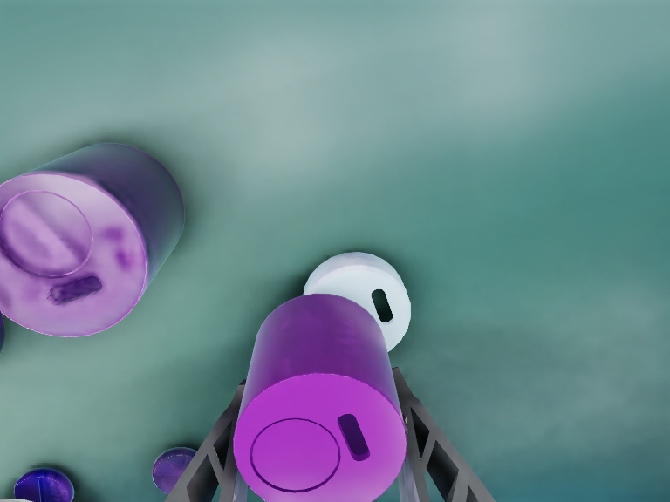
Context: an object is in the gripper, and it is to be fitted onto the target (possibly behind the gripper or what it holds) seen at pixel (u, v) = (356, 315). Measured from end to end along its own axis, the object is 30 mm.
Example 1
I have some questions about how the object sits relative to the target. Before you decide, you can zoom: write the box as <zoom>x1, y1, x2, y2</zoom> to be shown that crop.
<zoom>180, 192, 490, 502</zoom>
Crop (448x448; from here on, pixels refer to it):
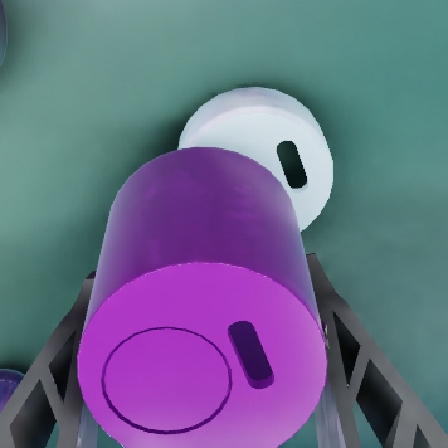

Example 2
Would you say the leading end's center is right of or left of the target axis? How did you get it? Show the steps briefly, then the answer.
Leading end at (202, 232), target at (255, 178)
Gap along the axis ≈ 3.0 mm
Pushed straight on, it lands at (202, 222)
Its miss has a component of 58.1 px left
Scale that way ≈ 6.83 px/mm
Offset = 58.1 / 6.83 = 8.5 mm
Answer: left

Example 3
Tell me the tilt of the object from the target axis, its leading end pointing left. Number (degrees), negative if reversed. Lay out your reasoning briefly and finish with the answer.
Leading end at (202, 232)
30 mm back along its center line: (202, 370)
If it were straight, that would be at (209, 372)
The difference has a component of 6.7 px left
At about 9.18 px/mm, that's 6.7 / 9.18 = 0.7 mm
Its back end leans asin(0.7 / 30) = 1° that way, so its leading end points right
Answer: -1

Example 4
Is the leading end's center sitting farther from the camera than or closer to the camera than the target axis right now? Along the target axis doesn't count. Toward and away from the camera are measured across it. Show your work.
Leading end at (202, 232), target at (255, 178)
Gap along the axis ≈ 3.0 mm
Pushed straight on, it lands at (202, 222)
Its miss has a component of 37.0 px farther from the camera
Scale that way ≈ 6.09 px/mm
Offset = 37.0 / 6.09 = 6.1 mm
Answer: farther

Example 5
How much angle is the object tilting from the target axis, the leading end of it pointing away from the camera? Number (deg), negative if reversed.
1

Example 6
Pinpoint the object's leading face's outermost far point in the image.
(213, 312)

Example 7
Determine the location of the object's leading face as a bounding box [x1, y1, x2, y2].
[107, 145, 297, 313]

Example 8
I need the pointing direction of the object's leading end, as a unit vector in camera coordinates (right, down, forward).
[-0.02, -0.33, 0.94]

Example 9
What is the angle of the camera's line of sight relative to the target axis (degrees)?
27°

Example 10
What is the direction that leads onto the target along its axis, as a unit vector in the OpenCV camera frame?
[-0.05, -0.34, 0.94]
